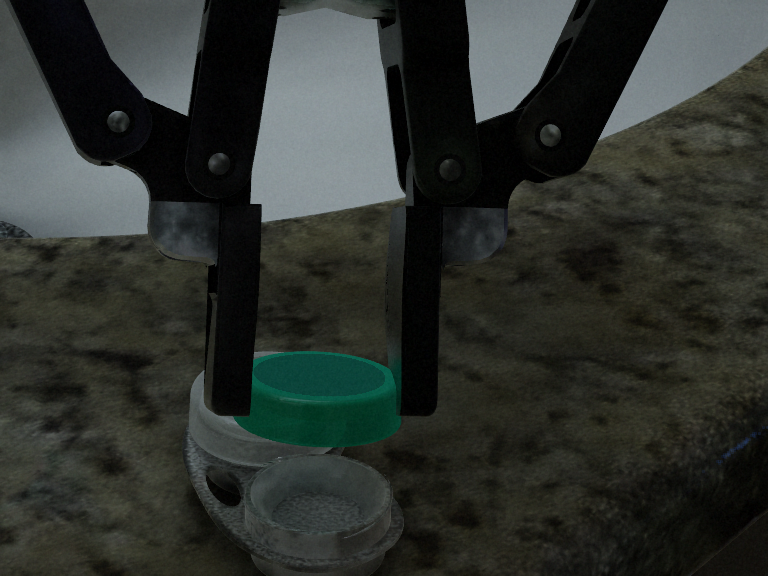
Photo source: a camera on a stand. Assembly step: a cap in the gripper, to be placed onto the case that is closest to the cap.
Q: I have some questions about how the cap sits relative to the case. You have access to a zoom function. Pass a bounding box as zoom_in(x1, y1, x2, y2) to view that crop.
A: zoom_in(180, 326, 430, 576)
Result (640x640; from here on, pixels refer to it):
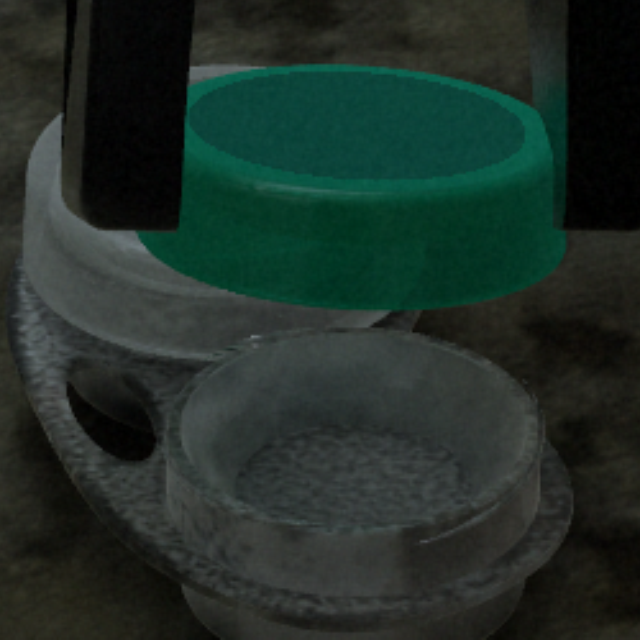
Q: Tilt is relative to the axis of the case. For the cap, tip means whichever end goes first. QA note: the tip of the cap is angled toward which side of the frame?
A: Left
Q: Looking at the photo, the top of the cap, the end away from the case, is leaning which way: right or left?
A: right
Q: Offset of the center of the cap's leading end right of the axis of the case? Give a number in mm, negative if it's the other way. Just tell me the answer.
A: -0.3
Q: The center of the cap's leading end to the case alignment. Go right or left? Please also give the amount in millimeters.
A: Right, 0.3 mm
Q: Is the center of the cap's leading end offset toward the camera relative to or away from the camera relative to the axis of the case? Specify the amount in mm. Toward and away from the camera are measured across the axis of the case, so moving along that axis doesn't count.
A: Away, 1.7 mm
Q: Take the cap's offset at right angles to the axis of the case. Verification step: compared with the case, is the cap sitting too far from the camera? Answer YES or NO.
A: YES
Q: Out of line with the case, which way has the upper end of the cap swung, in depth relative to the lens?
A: Away from the lens
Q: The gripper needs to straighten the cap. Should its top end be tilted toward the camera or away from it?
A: toward
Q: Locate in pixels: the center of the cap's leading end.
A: [350, 237]
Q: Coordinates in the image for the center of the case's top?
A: [353, 425]
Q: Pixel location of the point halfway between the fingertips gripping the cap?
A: [357, 218]
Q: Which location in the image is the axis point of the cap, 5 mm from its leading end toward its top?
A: [354, 172]
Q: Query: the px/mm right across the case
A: 13.7
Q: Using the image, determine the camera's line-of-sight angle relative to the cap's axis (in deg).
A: 70.5°
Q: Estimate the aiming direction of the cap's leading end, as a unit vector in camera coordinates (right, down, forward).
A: [-0.06, 0.96, 0.29]
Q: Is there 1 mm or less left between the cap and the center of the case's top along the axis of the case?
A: No
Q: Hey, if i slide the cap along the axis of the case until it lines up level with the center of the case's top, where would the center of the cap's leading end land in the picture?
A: [349, 412]
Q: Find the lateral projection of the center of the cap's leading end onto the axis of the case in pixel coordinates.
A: [354, 250]
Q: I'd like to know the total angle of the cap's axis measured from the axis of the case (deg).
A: 12.7°
